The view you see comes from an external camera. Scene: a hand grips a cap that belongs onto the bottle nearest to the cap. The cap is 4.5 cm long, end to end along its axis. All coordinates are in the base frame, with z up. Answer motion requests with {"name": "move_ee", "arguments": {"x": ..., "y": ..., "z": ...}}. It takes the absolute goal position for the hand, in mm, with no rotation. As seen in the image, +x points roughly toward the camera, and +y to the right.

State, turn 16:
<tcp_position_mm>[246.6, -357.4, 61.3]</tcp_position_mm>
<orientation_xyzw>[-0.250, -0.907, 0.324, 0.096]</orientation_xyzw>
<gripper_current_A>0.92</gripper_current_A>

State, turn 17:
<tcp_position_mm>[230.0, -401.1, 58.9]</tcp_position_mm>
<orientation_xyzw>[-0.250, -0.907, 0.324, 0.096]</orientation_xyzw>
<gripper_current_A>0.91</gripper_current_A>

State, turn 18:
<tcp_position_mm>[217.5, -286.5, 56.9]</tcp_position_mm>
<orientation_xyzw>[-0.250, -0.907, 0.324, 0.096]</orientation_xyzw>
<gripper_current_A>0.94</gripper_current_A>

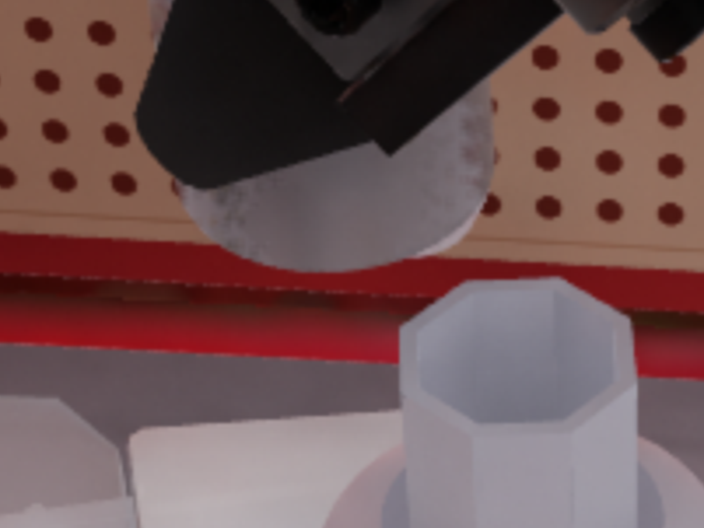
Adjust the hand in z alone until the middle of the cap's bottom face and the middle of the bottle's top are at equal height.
{"name": "move_ee", "arguments": {"x": 217.5, "y": -286.5, "z": 43.7}}

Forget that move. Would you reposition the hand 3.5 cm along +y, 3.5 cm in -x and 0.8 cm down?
{"name": "move_ee", "arguments": {"x": 182.5, "y": -251.5, "z": 48.9}}
